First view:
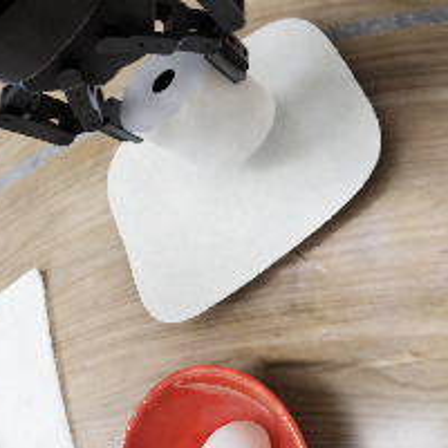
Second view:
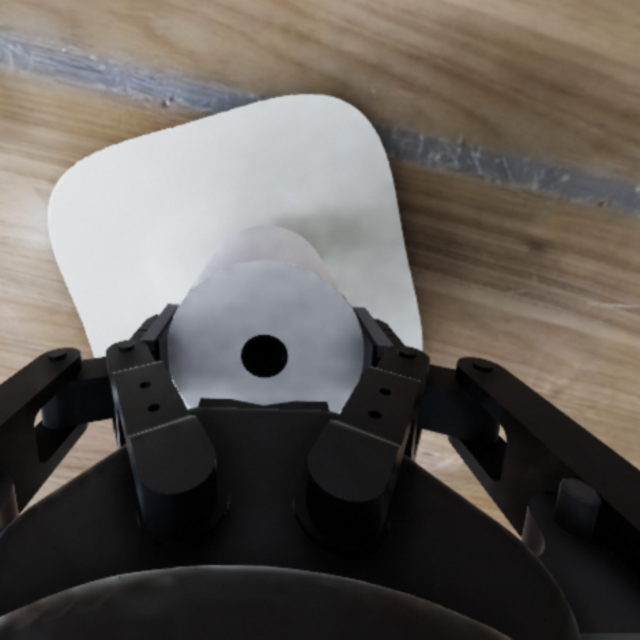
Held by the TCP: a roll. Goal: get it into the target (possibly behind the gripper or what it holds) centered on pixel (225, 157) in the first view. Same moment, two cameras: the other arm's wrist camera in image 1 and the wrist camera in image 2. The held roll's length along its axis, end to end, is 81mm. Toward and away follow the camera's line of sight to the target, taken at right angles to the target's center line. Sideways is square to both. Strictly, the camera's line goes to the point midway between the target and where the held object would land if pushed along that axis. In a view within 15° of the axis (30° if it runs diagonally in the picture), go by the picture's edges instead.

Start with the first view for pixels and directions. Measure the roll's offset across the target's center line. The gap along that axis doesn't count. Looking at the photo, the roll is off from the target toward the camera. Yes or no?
Yes

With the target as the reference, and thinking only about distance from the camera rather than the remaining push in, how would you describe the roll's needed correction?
Further from the camera

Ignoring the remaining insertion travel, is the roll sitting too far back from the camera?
No.

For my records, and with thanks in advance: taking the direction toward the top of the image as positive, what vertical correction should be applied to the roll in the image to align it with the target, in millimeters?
-19 mm

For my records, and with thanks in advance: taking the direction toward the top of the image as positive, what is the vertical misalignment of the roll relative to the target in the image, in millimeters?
+19 mm

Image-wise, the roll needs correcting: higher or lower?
Lower
